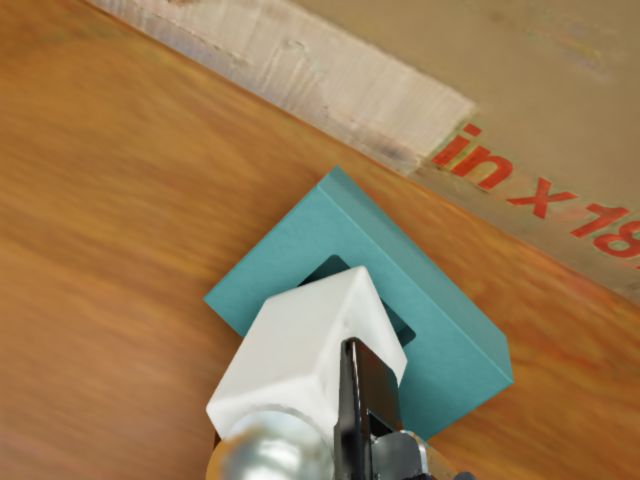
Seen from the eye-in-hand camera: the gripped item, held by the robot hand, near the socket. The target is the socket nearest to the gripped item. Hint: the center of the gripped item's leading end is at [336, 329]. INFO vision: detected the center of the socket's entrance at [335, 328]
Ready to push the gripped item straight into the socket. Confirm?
Not yet. Roll the gripped item 21 degrees counterclockwise, as seen from its back end. Then guide it straight in.
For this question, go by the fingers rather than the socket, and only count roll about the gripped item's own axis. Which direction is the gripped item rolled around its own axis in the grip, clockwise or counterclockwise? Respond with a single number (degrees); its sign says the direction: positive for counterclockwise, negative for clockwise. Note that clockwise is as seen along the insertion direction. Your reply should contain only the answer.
-7
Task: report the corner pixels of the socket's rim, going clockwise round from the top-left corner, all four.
[258, 321], [334, 252], [418, 335], [336, 398]
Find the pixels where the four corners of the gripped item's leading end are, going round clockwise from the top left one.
[265, 297], [365, 262], [409, 362], [310, 389]
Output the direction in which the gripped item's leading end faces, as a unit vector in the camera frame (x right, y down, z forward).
[0.23, -0.31, 0.92]
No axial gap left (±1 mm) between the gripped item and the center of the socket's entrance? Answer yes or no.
yes
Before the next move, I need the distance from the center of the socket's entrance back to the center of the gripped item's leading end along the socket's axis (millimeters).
0.6 mm
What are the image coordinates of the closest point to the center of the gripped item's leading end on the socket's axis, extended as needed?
[335, 329]
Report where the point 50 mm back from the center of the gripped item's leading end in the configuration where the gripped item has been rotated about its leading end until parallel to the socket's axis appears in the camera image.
[294, 429]
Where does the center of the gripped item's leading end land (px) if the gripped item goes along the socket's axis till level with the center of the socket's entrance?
[336, 328]
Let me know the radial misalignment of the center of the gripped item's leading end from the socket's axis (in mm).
0.2 mm
